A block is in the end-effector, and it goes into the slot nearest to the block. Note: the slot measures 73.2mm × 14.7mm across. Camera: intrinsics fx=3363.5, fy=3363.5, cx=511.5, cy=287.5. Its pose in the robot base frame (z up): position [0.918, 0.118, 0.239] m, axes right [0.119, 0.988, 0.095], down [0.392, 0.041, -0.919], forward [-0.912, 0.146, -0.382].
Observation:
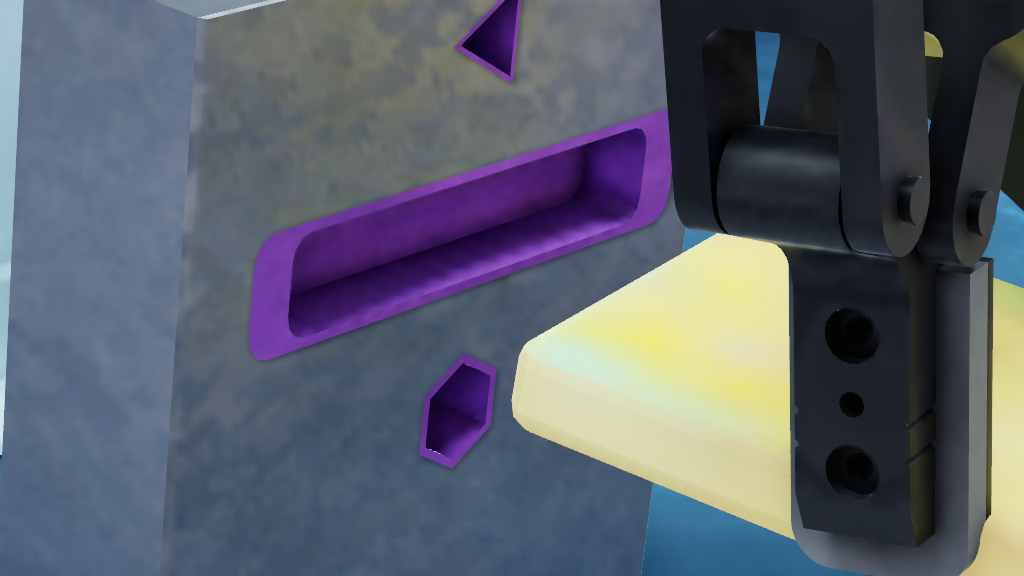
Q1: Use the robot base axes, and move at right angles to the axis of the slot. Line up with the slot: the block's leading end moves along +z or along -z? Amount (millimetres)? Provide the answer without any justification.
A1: 1 mm +z
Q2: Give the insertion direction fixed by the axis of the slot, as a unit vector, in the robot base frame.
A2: [-0.73, -0.68, 0.00]
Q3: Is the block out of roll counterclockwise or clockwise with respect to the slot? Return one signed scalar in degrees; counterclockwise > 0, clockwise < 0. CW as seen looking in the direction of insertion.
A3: 0
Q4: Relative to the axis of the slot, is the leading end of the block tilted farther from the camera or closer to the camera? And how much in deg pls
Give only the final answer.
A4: 9° closer
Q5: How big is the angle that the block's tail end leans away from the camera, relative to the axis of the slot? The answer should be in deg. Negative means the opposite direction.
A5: 9
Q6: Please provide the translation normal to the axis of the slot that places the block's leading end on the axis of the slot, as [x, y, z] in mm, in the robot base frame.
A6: [-0.4, 0.4, 0.7]
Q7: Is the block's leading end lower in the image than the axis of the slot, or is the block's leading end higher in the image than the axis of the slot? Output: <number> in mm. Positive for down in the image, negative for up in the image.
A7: 1
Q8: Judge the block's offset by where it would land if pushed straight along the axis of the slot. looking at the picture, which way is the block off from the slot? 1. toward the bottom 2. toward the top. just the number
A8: 1
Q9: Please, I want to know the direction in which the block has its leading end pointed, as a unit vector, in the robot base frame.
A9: [-0.62, -0.79, 0.06]
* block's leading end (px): [640, 301]
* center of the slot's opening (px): [477, 227]
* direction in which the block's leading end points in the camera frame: [-0.84, -0.33, 0.42]
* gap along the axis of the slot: 29 mm
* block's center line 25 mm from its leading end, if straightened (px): [797, 364]
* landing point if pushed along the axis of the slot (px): [473, 234]
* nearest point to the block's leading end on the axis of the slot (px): [644, 294]
